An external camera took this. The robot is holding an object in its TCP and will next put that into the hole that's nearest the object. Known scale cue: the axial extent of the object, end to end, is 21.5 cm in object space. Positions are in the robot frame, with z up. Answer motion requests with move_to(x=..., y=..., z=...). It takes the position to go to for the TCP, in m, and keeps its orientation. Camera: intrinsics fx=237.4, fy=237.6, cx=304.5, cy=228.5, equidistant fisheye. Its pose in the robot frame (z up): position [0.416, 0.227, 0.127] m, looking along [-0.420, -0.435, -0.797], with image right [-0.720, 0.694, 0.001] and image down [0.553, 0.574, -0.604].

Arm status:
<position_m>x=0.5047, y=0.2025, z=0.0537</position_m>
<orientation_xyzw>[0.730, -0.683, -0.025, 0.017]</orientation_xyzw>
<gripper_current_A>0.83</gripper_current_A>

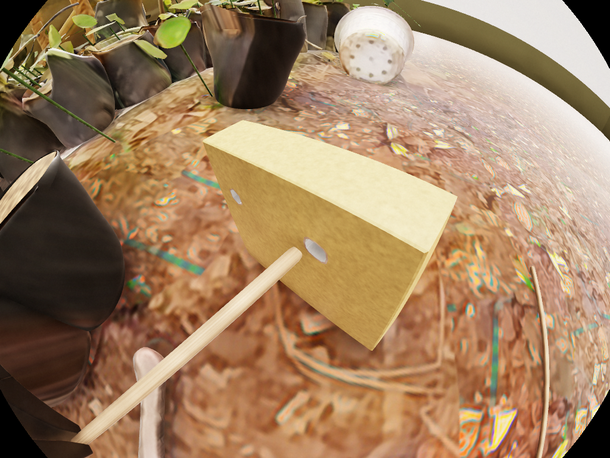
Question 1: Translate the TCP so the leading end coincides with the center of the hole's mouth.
move_to(x=0.5006, y=0.2071, z=0.0551)
